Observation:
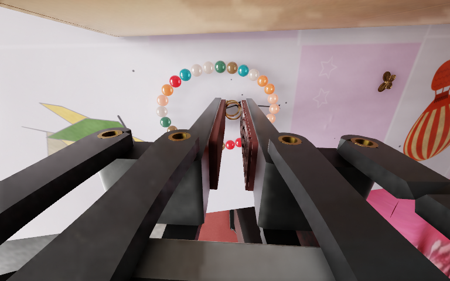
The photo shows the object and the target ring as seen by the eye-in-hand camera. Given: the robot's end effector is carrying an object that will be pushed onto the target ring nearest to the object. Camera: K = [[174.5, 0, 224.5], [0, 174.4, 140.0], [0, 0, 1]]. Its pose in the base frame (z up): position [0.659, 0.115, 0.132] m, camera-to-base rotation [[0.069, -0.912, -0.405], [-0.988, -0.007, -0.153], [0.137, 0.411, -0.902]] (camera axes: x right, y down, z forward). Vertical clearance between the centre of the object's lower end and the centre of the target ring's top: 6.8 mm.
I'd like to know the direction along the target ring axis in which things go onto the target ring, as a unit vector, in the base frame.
[0.00, 0.00, -1.00]
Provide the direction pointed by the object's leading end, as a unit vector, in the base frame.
[-0.19, -0.19, -0.96]
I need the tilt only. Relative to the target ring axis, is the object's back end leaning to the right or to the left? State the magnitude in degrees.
Hard to tell from this view: somewhere between 18° left and 28° right. I'd look again from closer, or from another side.
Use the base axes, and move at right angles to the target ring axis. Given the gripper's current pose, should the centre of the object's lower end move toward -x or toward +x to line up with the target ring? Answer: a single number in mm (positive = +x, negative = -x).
0.0
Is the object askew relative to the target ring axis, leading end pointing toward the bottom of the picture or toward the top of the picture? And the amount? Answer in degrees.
Unclear from this view: somewhere between 16° up and 30° down. I'd look again from closer, or from another side.
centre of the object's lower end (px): [233, 110]
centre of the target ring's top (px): [231, 108]
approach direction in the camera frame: [-0.14, -0.41, 0.90]
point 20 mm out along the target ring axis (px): [237, 115]
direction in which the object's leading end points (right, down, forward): [0.04, -0.23, 0.97]
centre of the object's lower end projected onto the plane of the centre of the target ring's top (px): [231, 108]
